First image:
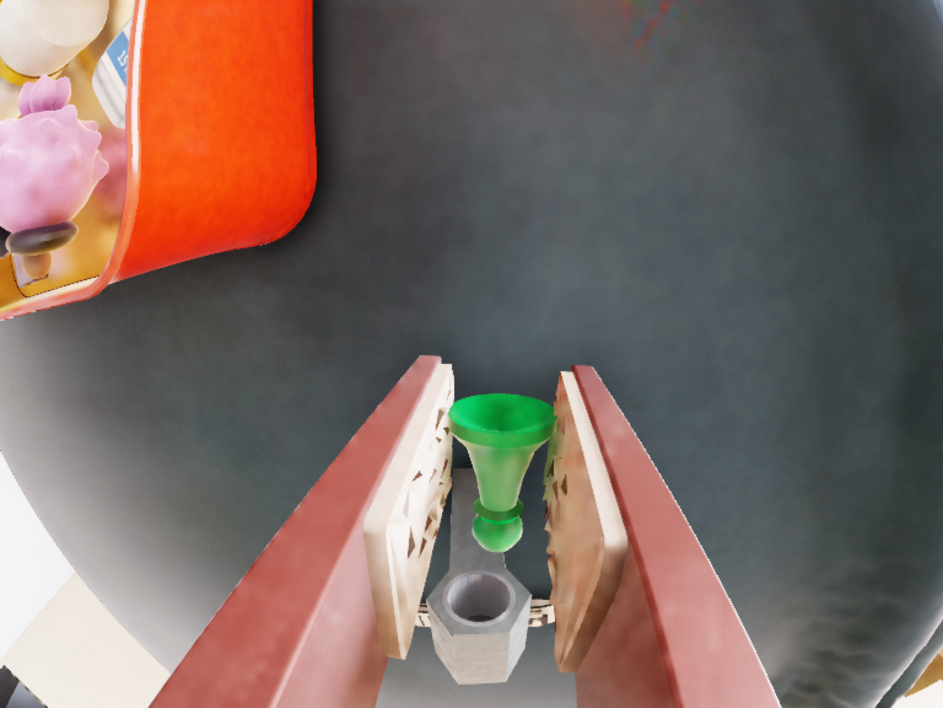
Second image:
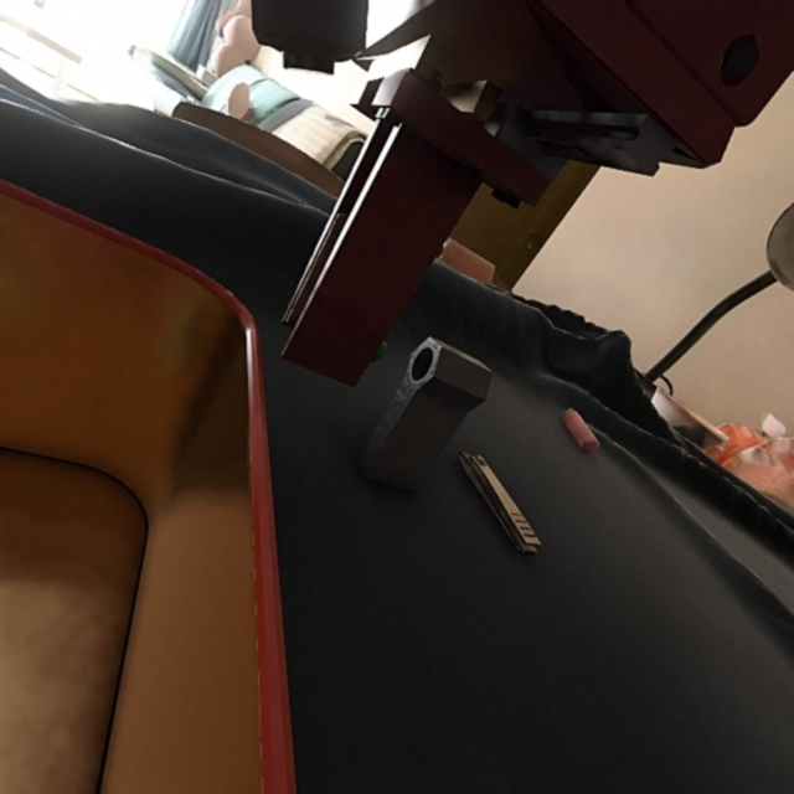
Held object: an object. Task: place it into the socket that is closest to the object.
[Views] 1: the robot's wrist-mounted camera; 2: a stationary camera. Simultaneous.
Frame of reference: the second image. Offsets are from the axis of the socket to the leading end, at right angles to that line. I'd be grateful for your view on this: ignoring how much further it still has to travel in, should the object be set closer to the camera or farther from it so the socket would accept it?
closer

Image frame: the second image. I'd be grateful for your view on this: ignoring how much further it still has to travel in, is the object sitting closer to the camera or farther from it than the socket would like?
farther

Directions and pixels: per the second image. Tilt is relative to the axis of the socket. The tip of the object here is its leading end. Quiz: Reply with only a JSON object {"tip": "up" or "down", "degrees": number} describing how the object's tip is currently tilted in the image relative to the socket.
{"tip": "up", "degrees": 6.5}

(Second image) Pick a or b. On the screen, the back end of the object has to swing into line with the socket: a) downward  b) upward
b

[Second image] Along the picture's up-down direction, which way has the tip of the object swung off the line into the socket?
Upward

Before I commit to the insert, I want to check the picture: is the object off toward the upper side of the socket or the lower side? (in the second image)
It's off toward the lower side in the picture.

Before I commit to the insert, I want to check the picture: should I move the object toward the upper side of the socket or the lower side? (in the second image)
Move it toward the upper side in the picture.

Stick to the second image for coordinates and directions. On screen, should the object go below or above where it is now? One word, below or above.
above
